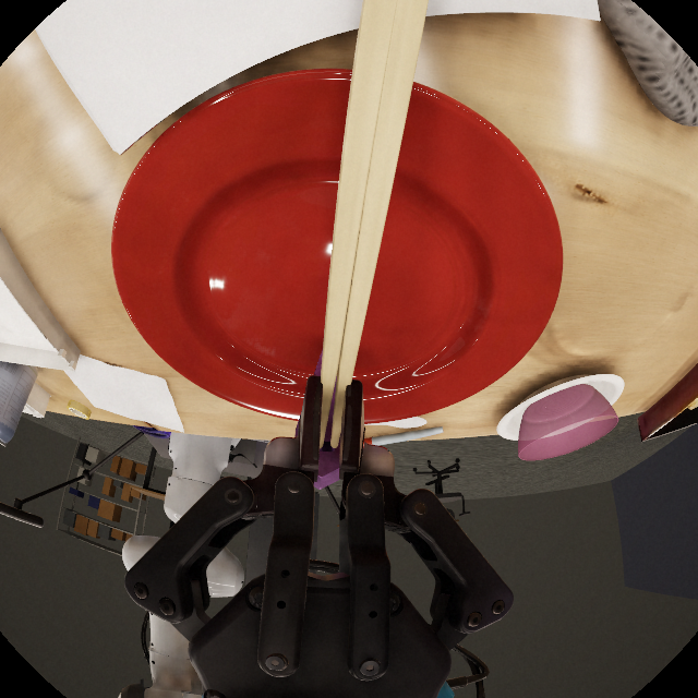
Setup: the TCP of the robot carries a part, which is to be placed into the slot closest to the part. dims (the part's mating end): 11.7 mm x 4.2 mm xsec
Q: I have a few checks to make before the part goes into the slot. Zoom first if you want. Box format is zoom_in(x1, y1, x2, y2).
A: zoom_in(270, 360, 380, 470)
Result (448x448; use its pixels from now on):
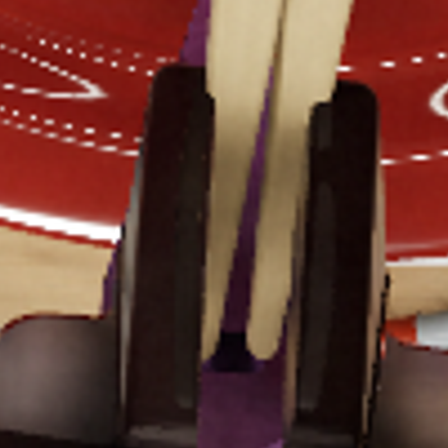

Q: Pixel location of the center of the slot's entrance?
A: (213, 350)

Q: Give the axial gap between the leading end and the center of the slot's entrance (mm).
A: 4 mm

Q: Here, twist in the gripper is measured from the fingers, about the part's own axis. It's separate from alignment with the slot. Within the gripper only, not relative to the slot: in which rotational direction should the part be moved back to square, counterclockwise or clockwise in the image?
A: Clockwise

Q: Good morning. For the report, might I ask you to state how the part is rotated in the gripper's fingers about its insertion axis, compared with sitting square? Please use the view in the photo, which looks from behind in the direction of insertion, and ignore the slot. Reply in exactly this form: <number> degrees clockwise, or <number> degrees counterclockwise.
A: 7 degrees counterclockwise

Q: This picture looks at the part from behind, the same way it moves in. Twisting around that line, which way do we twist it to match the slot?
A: Clockwise.

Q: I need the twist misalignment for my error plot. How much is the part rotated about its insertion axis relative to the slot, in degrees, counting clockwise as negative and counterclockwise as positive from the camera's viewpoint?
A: 6°

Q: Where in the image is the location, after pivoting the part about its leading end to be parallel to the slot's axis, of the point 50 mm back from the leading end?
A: (258, 173)

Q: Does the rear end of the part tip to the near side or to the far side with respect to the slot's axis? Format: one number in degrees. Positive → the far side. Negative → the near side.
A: 10

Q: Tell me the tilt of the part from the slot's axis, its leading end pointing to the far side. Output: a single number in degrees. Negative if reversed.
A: -10

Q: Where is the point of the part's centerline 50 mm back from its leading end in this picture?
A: (267, 95)

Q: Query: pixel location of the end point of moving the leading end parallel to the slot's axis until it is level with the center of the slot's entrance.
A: (229, 355)

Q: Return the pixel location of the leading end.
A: (231, 345)

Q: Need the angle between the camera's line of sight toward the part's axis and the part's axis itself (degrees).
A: 29°

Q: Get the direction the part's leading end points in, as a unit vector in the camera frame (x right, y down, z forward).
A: [-0.12, 0.72, 0.68]

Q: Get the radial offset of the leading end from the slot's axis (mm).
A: 2 mm
